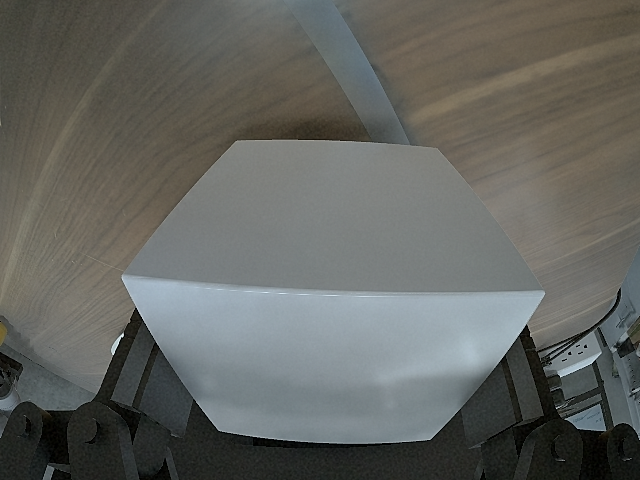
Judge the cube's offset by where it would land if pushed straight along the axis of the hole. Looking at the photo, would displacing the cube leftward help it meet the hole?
Yes
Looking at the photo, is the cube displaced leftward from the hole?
No
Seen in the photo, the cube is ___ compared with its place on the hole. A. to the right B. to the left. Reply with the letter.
A
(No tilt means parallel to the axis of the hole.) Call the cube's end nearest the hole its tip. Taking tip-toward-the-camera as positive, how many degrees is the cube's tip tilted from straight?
11 degrees
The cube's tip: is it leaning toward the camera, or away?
toward
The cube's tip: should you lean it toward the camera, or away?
away
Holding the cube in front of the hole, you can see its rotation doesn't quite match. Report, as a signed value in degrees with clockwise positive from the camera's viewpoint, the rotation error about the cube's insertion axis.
+3 degrees
